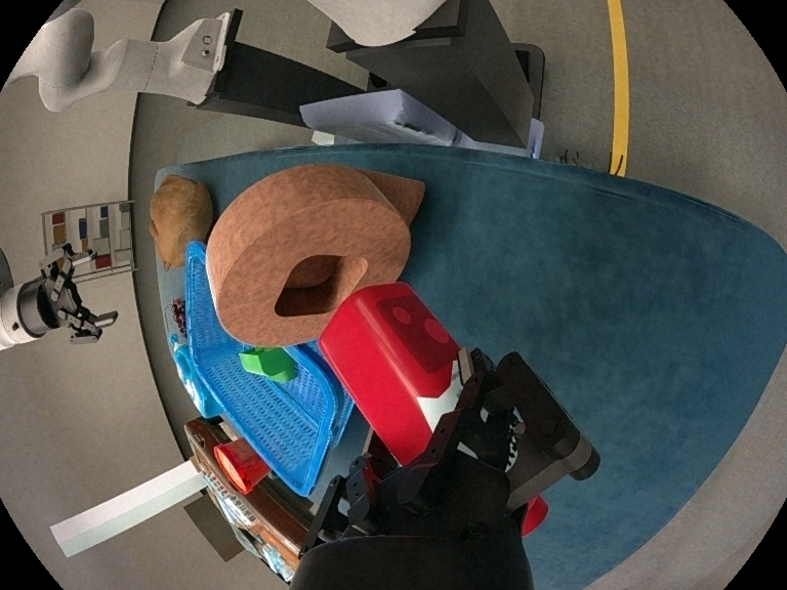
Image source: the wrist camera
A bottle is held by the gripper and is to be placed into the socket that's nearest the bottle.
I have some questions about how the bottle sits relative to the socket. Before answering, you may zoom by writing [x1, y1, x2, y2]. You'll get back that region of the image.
[150, 120, 620, 590]
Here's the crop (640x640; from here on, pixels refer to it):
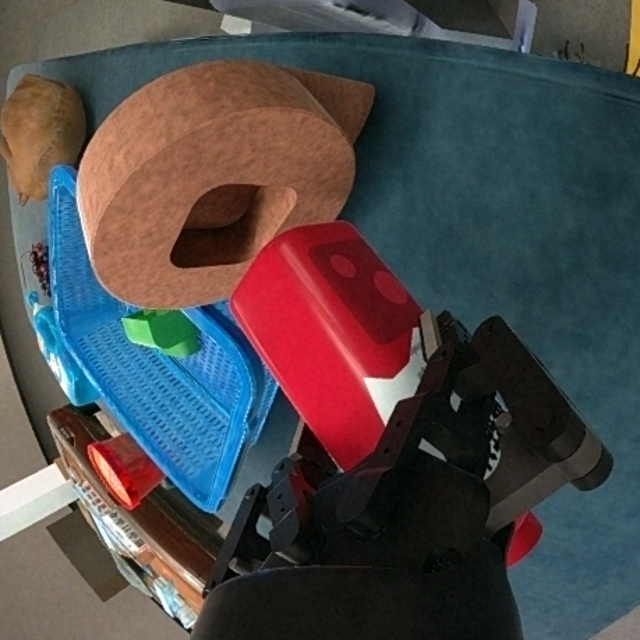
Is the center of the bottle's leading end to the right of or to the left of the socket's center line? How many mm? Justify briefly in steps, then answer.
Leading end at (287, 262), socket at (233, 229)
Gap along the axis ≈ 30.7 mm
Pushed straight in, it lands at (261, 216)
Its miss has a component of 29.7 px to the right
Scale that way ≈ 1.91 px/mm
Offset = 29.7 / 1.91 = 15.5 mm
Answer: Right, 15.5 mm
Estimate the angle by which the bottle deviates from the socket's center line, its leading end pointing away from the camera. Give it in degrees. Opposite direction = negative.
-3
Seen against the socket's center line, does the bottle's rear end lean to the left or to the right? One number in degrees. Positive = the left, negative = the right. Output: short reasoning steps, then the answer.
Leading end at (287, 262)
50 mm back along its center line: (349, 343)
If it were straight, that would be at (340, 347)
The difference has a component of 9.5 px to the right
At about 2.2 px/mm, that's 9.5 / 2.2 = 4.3 mm
Its rear end leans asin(4.3 / 50) = 5° that way, so its leading end points to the left
Answer: -5
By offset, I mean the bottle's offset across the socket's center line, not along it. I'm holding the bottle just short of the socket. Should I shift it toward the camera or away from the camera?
I should shift it toward the camera.
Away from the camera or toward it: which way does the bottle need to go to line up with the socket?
toward
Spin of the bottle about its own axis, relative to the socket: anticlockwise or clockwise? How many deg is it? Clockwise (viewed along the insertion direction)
0 deg
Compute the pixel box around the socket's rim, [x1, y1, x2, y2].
[162, 181, 307, 270]
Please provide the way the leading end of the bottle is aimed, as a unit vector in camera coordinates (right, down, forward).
[-0.59, -0.73, 0.35]
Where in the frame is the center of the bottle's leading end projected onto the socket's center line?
(259, 275)
